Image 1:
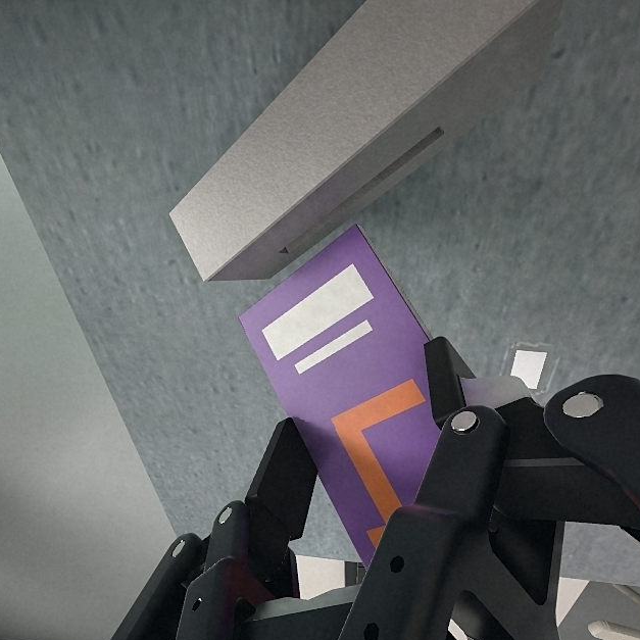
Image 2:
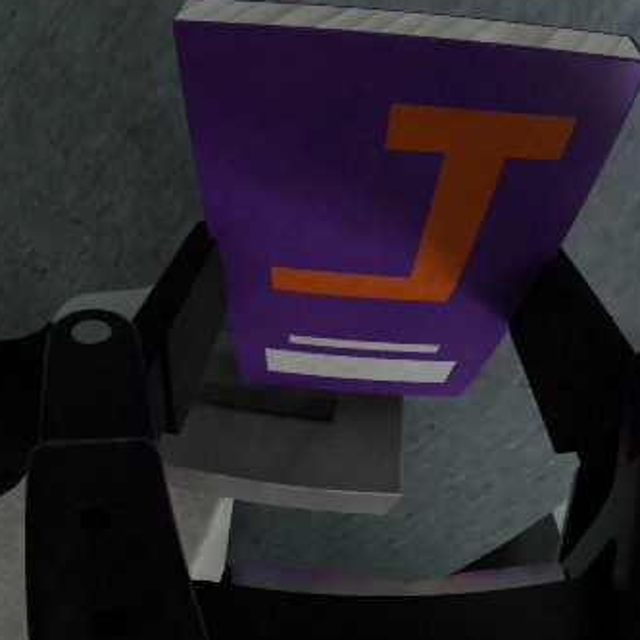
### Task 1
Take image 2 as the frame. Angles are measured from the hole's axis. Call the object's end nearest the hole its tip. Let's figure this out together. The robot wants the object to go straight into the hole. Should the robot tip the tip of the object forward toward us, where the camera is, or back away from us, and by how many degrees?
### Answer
Forward toward us, 4 degrees.
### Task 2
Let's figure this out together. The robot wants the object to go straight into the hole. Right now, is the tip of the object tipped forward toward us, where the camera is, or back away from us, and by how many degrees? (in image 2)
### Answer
Back away from us, 4 degrees.
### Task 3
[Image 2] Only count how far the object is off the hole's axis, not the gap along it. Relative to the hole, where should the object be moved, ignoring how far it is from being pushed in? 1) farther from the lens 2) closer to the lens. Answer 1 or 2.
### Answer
2
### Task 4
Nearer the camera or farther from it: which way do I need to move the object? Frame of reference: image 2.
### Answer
Nearer the camera.
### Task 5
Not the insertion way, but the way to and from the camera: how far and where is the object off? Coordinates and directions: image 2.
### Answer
5 mm too far from the camera
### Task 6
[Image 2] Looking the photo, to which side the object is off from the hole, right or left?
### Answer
Right
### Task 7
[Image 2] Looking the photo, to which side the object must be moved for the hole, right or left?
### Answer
Left
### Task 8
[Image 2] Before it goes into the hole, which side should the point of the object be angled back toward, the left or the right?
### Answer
It should be angled back toward the left.
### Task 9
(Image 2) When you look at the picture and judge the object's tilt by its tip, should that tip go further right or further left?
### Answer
The tip should go further left.
